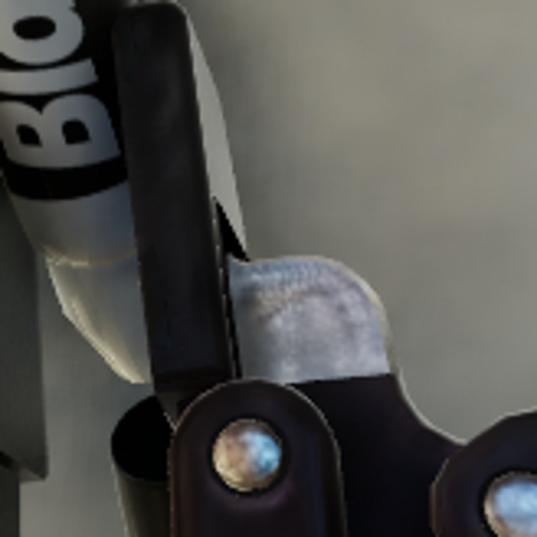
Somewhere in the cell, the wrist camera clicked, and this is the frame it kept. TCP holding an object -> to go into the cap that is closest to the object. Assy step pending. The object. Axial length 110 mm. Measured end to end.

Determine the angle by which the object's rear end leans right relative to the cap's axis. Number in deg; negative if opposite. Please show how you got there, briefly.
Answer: Leading end at [150, 355]
30 mm back along its center line: [76, 127]
If it were straight, that would be at [83, 118]
The difference has a component of 8.7 px left
At about 10.16 px/mm, that's 8.7 / 10.16 = 0.9 mm
Its rear end leans asin(0.9 / 30) = 2° that way, so its leading end points right
=> -2
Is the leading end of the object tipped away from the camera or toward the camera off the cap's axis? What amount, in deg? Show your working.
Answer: If it were straight, the object would be seen about 52° from end-on
It's seen about 50° from end-on
Its rear end leans 52 - 50 = 2° toward the camera, so its leading end points away from the camera
=> away, 2 degrees
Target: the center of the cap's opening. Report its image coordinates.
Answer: [175, 433]
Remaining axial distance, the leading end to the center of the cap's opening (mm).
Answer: 11.3 mm
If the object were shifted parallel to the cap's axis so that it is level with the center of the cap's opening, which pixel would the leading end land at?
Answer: [173, 435]
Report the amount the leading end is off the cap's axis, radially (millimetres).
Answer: 0.4 mm
